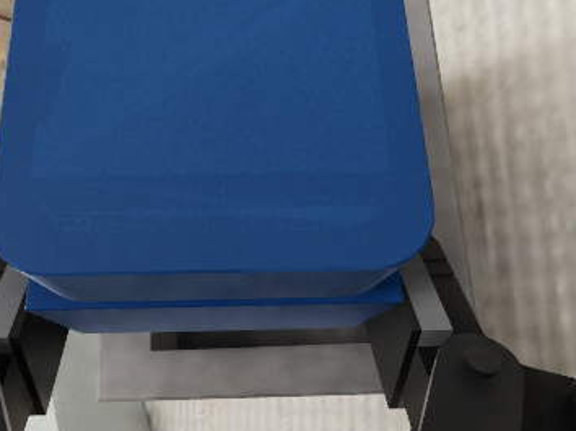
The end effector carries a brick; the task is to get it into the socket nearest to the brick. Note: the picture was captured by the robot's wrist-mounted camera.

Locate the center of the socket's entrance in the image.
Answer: (268, 222)

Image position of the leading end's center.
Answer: (216, 201)

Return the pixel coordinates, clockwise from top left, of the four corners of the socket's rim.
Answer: (150, 121), (378, 103), (405, 341), (150, 351)

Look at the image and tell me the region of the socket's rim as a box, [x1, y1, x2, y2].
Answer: [150, 103, 405, 351]

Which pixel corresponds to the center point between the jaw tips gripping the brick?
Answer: (216, 239)

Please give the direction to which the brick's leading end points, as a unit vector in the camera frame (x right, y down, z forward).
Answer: [0.00, 0.32, 0.95]

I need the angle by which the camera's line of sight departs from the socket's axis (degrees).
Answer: 13

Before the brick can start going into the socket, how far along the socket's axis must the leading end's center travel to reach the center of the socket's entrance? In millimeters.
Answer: Hard to tell when looking along the axis: probably 10 to 26 mm. A side view would settle it.

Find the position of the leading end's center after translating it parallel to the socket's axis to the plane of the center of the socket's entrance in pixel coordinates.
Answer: (221, 213)

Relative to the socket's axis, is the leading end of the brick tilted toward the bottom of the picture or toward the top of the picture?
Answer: Down

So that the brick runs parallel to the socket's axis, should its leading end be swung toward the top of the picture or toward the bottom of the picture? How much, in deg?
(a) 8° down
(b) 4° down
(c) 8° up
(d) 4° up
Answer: d

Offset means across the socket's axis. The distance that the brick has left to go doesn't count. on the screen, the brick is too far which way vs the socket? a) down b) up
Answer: b

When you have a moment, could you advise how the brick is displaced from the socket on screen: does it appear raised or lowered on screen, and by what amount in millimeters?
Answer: Raised, 2.8 mm

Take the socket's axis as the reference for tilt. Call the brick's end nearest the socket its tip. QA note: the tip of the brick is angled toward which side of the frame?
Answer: Left

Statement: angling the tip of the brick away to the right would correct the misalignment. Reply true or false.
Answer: true
